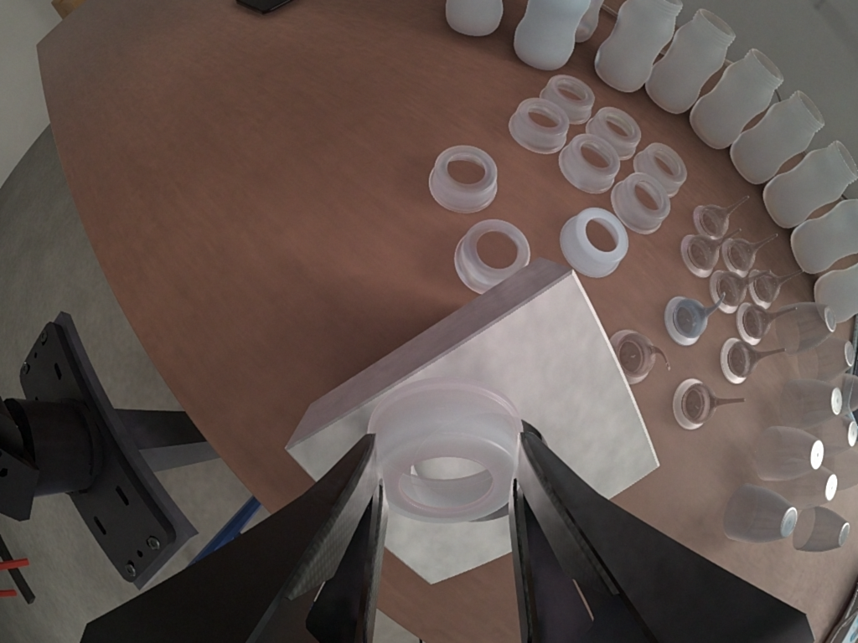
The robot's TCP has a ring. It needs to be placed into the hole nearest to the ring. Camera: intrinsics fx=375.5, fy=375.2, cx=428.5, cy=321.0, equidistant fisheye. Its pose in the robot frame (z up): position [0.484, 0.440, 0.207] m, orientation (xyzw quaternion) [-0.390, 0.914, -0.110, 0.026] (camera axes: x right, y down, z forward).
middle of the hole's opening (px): (482, 473)
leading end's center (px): (445, 436)
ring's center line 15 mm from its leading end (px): (446, 477)
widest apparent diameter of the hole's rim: 141 px
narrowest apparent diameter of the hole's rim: 107 px
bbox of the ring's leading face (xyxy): [368, 376, 521, 482]
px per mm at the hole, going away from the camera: 2.3
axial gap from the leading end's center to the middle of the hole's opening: 5.8 mm
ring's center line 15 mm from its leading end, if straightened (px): (447, 468)
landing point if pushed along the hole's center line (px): (444, 426)

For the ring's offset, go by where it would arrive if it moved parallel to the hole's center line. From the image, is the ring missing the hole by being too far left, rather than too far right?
Yes

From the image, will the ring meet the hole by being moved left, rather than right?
No

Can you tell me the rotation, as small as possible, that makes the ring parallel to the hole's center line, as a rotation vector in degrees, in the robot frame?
[10, 9, 0]

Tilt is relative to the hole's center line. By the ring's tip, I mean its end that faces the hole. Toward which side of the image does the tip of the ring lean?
Right

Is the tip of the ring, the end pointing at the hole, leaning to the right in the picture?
Yes

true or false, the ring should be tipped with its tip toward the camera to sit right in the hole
false

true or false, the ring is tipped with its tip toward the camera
true

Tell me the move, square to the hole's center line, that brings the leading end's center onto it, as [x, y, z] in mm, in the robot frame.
[-21.0, 2.1, -8.5]

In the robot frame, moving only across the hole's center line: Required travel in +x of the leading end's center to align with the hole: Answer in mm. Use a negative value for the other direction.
-21.0

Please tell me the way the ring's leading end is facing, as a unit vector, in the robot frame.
[0.44, -0.49, -0.75]

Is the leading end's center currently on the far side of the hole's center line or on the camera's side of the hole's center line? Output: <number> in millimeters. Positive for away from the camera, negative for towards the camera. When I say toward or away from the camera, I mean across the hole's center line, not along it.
-20.7

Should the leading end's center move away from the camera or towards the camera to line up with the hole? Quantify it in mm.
away, 20.7 mm
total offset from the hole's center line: 22.8 mm
